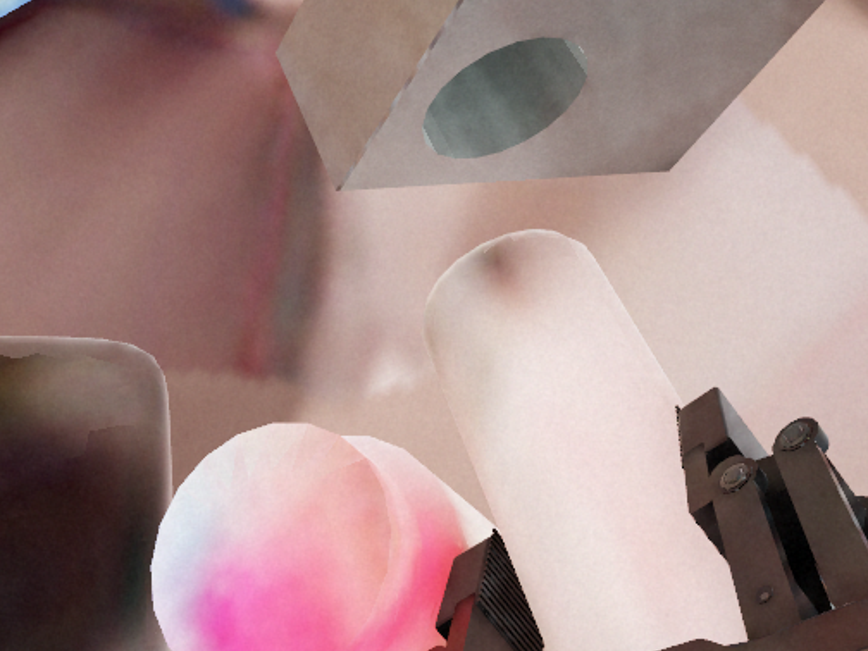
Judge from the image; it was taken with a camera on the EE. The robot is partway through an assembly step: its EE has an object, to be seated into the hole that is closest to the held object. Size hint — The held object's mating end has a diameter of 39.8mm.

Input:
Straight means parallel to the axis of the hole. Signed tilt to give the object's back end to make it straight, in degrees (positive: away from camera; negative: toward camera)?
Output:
+13°
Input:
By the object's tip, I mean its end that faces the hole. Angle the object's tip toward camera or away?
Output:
toward
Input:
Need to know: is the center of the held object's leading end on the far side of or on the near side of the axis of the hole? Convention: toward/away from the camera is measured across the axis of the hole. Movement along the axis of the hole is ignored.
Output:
far side
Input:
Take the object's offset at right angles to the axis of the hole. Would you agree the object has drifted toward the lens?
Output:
No
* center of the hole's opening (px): [508, 100]
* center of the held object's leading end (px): [505, 289]
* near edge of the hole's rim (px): [486, 53]
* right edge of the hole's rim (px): [588, 57]
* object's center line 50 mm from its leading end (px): [610, 497]
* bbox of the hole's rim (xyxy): [422, 36, 587, 158]
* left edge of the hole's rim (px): [425, 145]
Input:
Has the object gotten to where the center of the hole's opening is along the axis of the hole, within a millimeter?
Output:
no
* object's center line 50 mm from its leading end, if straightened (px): [619, 511]
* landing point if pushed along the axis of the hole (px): [442, 167]
